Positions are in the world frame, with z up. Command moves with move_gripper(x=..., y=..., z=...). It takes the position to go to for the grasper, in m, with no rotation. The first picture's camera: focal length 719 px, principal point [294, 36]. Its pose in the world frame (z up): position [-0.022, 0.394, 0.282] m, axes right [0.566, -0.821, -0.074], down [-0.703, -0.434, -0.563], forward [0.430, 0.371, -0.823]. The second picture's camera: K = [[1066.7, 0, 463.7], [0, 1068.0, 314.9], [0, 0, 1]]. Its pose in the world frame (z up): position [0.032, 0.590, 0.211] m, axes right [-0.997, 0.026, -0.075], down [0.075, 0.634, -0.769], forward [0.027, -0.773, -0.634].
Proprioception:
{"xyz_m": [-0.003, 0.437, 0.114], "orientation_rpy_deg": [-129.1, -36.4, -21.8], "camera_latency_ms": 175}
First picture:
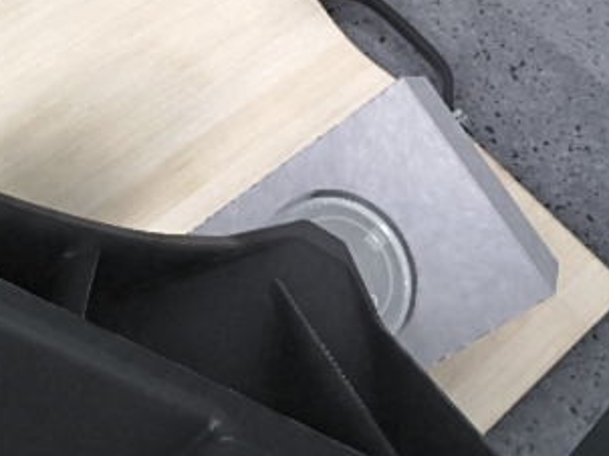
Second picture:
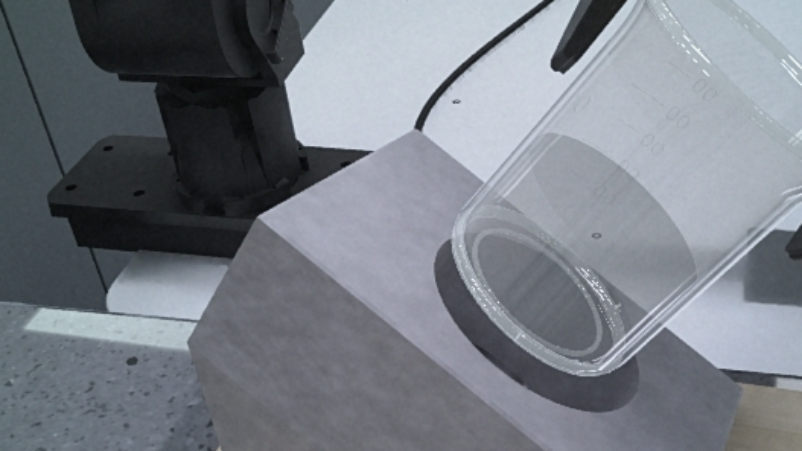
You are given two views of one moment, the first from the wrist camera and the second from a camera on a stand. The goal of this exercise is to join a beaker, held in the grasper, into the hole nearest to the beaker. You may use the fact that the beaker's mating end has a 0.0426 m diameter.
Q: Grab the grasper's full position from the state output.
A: [-0.003, 0.437, 0.114]
